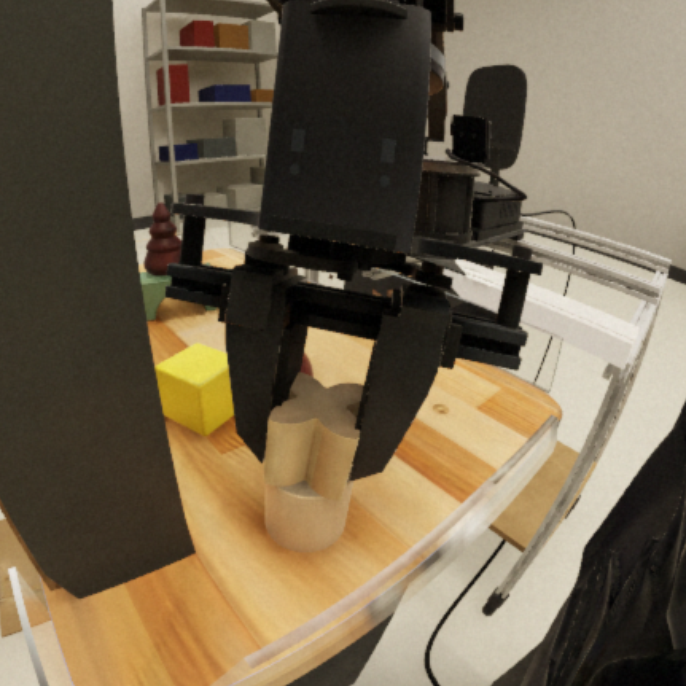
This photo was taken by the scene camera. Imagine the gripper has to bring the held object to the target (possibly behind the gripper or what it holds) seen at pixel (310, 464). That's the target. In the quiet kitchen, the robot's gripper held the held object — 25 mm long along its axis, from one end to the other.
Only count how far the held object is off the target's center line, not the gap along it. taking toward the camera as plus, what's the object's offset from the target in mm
+1.9 mm
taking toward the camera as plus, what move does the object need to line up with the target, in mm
-1.9 mm
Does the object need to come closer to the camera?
No.
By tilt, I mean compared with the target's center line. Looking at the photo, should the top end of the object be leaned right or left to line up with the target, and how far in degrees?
Left, 4°
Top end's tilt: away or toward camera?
toward
